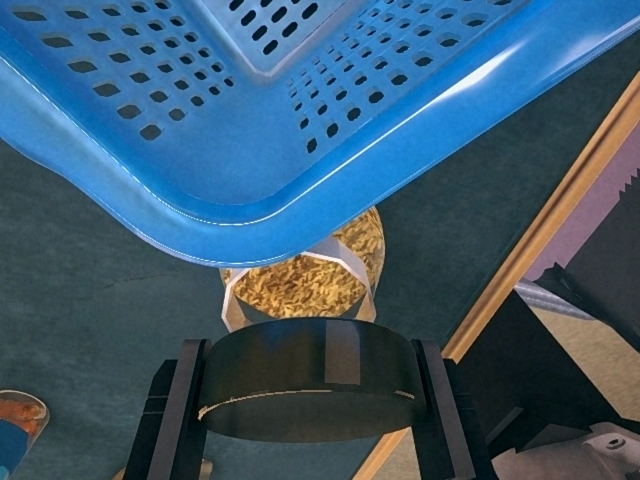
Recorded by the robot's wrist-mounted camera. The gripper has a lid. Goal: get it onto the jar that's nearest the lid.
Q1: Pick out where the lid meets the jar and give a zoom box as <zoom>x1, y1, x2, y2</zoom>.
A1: <zoom>130, 130, 480, 480</zoom>
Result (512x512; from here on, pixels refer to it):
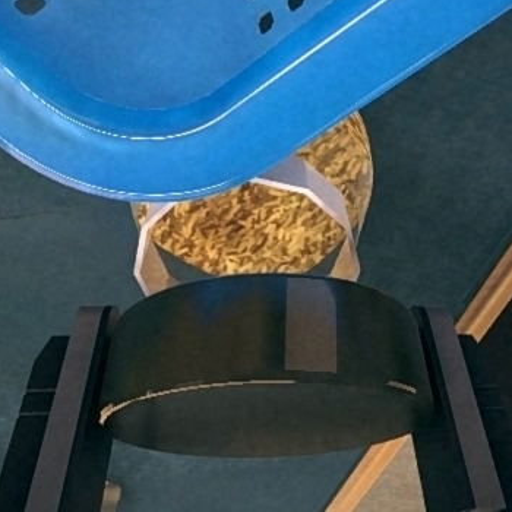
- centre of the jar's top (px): (247, 272)
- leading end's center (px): (266, 339)
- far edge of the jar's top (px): (247, 348)

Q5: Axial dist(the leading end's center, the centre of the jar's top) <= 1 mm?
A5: no
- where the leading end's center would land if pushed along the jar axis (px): (266, 270)

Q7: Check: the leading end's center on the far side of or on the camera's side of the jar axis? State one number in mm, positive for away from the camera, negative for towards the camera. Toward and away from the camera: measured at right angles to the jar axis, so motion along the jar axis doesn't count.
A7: -1

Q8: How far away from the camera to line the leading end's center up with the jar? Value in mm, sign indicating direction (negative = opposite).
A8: +1

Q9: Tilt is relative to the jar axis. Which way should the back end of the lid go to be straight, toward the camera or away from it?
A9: Toward the camera, by 20°.

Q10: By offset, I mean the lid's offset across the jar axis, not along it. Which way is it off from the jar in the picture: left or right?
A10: Right

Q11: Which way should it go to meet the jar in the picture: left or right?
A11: Left
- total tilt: 21°
